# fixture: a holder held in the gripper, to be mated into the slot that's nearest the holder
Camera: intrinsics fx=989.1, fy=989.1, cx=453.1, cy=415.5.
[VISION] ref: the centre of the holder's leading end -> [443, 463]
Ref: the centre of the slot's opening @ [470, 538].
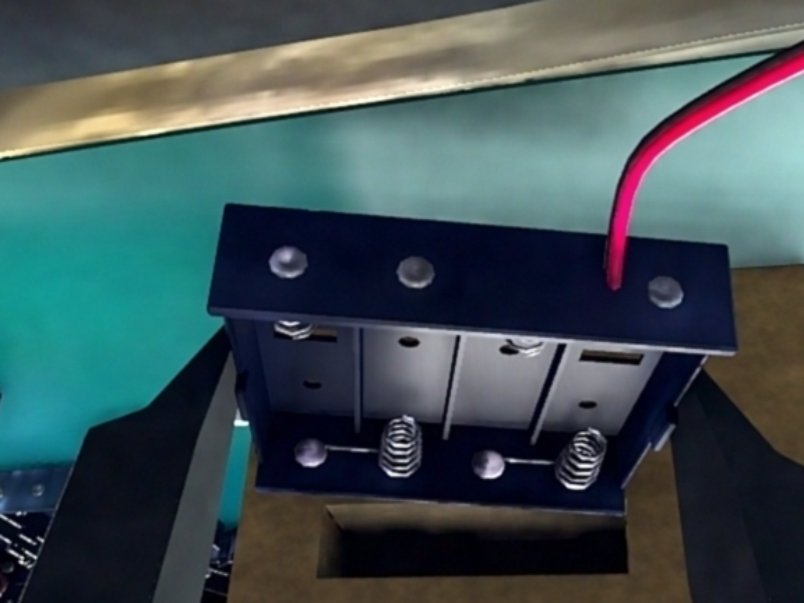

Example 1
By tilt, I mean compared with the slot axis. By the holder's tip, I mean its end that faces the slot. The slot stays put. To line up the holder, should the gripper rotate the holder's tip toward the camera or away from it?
Rotate the tip 7° toward the camera.
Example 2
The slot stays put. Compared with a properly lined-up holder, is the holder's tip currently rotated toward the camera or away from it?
The tip is rotated 7° away from the camera.
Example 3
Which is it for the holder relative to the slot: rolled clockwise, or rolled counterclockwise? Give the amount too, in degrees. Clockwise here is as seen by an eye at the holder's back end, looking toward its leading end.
0°
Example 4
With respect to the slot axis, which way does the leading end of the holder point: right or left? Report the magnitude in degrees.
12° left
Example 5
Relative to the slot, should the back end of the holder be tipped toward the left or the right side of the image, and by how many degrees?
Toward the left side, 12 degrees
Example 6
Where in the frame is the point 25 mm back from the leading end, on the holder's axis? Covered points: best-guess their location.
[455, 399]
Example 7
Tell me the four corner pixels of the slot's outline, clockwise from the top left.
[323, 505], [626, 496], [629, 574], [315, 578]
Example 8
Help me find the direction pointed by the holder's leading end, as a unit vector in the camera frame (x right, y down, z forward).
[-0.08, 0.43, 0.90]
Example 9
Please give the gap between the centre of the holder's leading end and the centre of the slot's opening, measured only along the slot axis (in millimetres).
34.7
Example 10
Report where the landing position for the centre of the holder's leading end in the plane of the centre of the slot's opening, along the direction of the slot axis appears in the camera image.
[471, 535]
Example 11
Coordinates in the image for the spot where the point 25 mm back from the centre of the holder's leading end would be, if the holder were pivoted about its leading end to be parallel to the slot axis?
[415, 393]
